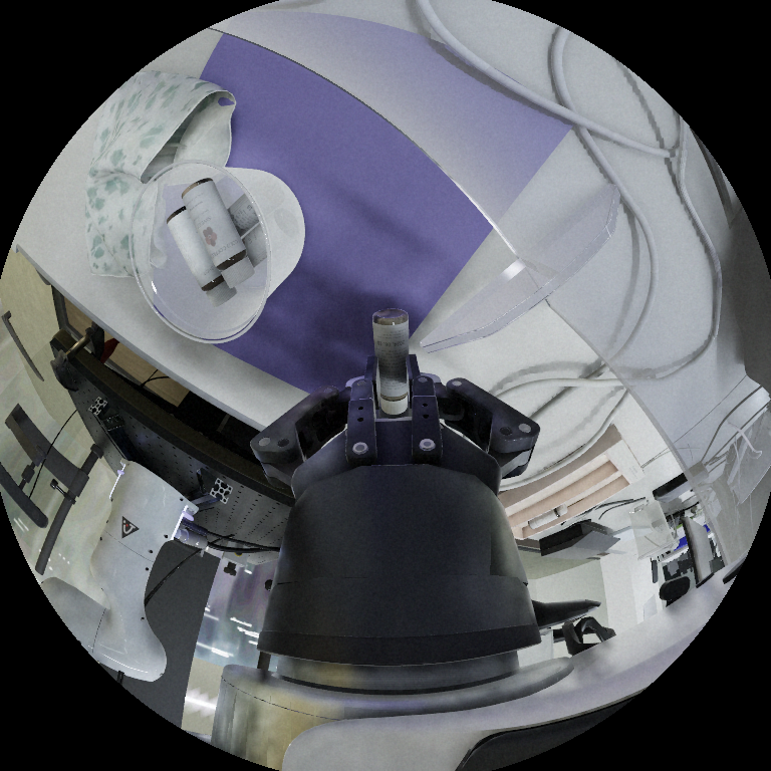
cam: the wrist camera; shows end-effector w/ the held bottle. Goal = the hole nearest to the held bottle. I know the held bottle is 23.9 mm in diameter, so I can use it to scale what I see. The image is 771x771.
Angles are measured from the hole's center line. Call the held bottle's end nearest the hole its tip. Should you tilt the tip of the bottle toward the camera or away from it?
away
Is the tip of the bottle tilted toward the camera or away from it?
toward
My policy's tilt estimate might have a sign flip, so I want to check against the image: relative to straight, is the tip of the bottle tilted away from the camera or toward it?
The tip is tilted toward the camera.
